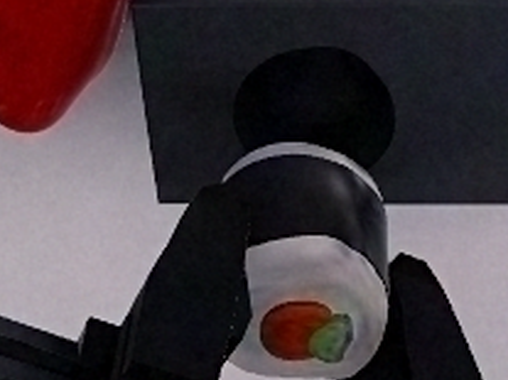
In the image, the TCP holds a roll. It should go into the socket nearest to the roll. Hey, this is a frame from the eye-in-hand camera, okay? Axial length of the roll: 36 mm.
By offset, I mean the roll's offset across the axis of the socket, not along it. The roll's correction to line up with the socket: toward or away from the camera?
Toward

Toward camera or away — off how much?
1.4 mm away from the camera.

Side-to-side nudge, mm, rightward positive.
3.6 mm

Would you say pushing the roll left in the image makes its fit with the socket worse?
Yes

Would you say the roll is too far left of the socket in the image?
Yes
